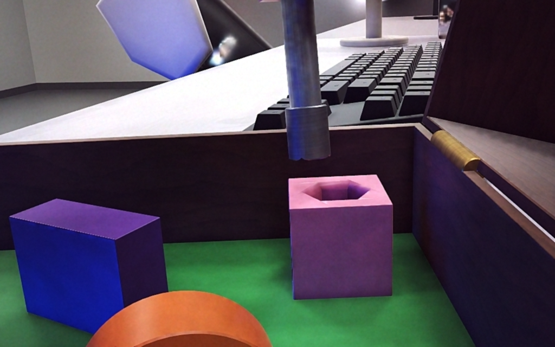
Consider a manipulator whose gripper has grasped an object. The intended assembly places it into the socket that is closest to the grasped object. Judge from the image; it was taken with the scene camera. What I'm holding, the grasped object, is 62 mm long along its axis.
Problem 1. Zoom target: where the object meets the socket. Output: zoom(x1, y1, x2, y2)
zoom(180, 0, 480, 300)
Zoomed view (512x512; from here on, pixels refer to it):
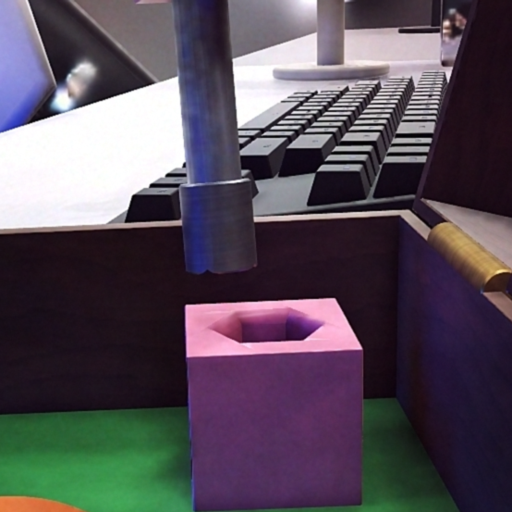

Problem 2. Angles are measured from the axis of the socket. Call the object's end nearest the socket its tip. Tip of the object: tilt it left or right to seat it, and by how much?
Left by 3°

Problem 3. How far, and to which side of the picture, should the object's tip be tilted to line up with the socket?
3° to the left

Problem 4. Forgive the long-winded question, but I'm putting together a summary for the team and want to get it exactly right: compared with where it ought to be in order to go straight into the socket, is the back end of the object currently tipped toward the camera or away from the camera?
Away

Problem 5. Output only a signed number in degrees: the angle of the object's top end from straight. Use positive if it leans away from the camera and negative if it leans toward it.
8

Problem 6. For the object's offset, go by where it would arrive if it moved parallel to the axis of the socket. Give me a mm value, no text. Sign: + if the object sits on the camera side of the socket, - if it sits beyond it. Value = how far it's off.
-2.7

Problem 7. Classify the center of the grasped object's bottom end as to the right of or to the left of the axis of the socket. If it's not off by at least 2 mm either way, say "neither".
left

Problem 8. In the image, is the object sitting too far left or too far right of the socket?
Left

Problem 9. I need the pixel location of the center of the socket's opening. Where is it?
(266, 324)

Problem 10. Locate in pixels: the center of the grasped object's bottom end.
(221, 269)

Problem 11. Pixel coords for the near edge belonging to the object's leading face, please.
(220, 274)

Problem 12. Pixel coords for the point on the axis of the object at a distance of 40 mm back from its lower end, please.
(200, 12)

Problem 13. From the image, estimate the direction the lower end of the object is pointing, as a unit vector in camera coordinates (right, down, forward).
[0.09, 0.99, 0.14]

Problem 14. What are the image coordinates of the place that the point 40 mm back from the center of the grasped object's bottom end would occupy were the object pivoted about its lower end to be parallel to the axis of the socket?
(212, 8)

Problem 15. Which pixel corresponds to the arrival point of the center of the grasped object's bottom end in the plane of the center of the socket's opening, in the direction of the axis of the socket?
(223, 320)

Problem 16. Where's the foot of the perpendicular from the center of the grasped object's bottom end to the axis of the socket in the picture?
(265, 272)
